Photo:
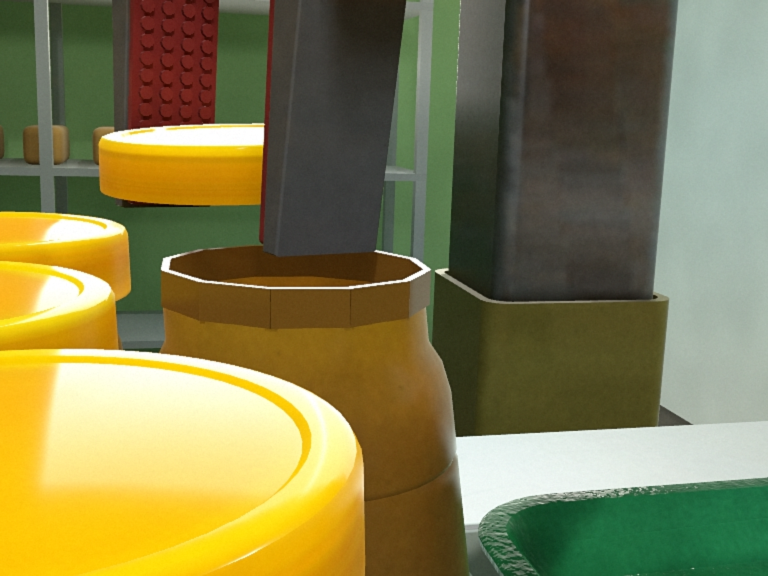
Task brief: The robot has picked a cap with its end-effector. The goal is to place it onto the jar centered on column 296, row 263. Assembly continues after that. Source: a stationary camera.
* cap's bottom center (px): (241, 184)
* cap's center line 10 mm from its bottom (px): (239, 137)
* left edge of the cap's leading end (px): (102, 186)
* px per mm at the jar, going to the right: 5.1
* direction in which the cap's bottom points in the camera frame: [0.00, 0.97, 0.24]
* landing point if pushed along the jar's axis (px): (241, 244)
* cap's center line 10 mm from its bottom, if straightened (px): (241, 137)
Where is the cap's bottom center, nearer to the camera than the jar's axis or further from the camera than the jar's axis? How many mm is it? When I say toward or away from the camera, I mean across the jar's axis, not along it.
further, 25.4 mm
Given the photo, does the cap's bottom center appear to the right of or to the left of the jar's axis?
left
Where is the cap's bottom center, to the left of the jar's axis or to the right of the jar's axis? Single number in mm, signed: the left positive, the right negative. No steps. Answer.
11.3
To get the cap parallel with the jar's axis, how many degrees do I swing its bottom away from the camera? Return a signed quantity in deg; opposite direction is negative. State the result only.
-3
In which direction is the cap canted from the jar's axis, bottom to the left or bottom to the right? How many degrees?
right, 2°
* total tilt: 4°
